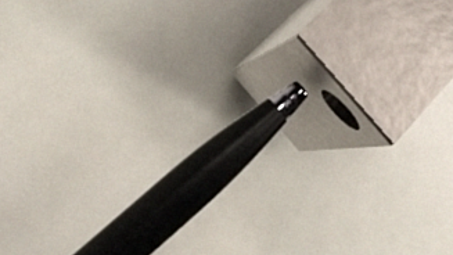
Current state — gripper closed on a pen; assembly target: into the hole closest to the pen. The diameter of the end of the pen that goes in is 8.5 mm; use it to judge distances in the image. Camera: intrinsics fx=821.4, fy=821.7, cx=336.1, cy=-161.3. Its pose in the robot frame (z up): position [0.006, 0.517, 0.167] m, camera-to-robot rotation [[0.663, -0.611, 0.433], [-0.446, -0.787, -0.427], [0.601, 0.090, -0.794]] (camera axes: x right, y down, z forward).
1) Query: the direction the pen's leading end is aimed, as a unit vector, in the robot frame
[0.99, -0.05, 0.11]

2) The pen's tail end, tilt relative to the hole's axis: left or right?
Left

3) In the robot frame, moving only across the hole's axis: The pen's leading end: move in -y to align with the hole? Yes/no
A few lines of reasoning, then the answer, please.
Move right ≈ 7.7 mm, along [-0.04, -0.76, 0.64]
Move away from the camera ≈ -3.4 mm, along [-0.03, -0.64, -0.77]
y: 7.7 × -0.76 + -3.4 × -0.64 = -3.7 mm
Answer: Yes

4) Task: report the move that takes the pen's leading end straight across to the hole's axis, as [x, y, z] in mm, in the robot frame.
[-0.2, -3.7, 7.5]

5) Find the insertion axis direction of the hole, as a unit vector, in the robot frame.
[1.00, -0.05, 0.00]

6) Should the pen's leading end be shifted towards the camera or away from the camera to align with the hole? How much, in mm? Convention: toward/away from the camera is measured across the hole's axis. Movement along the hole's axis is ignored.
Towards, 3.4 mm

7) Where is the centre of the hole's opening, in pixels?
[340, 110]

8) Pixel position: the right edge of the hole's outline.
[358, 130]

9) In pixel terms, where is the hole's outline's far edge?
[335, 114]

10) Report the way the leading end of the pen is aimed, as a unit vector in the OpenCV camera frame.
[0.75, -0.55, 0.37]

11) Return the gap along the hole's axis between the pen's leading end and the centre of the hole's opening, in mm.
1.5 mm

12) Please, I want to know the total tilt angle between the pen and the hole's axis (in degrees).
6°
